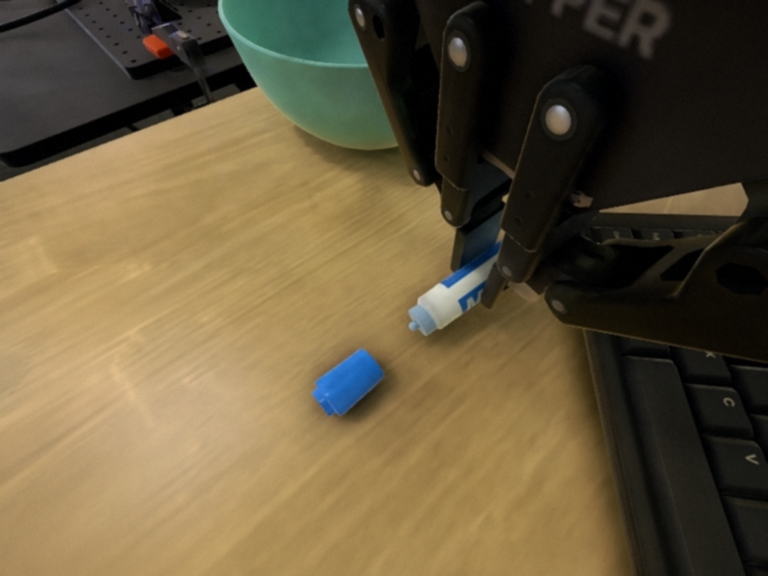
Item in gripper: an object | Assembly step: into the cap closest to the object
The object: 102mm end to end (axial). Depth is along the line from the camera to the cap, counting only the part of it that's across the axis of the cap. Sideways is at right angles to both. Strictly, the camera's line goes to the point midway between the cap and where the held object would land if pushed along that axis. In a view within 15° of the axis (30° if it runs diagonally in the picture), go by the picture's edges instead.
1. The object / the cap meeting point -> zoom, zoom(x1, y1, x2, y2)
zoom(330, 210, 510, 390)
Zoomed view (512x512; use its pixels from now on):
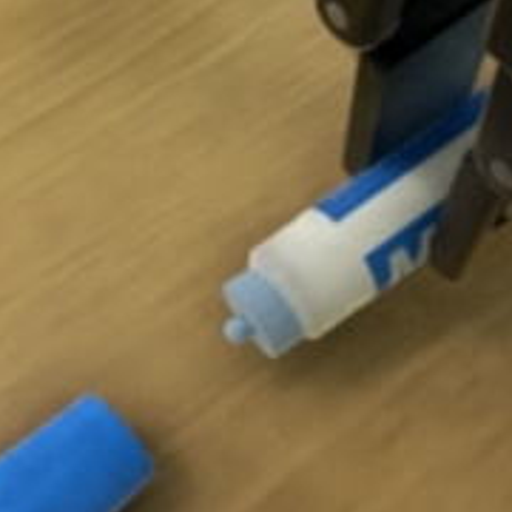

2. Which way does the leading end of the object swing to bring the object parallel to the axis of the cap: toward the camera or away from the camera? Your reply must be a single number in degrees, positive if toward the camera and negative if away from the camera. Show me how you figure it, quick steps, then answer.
Leading end at (227,337)
30 mm back along its center line: (377,229)
If it were straight, that would be at (356,226)
The difference has a component of 17.7 px toward the camera
At about 3.08 px/mm, that's 17.7 / 3.08 = 5.7 mm
Its rear end leans asin(5.7 / 30) = 11° that way, so its leading end points away from the camera
Answer: 11

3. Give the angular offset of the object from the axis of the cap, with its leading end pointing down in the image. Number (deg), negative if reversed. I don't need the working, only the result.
-5

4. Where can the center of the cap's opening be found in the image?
(120,433)

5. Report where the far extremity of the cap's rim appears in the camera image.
(114,439)

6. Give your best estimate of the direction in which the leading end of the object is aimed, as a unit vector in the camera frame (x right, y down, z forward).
[-0.82, 0.56, -0.14]

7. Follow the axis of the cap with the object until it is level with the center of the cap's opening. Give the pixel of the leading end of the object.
(122,427)

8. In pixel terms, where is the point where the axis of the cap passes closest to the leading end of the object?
(222,346)
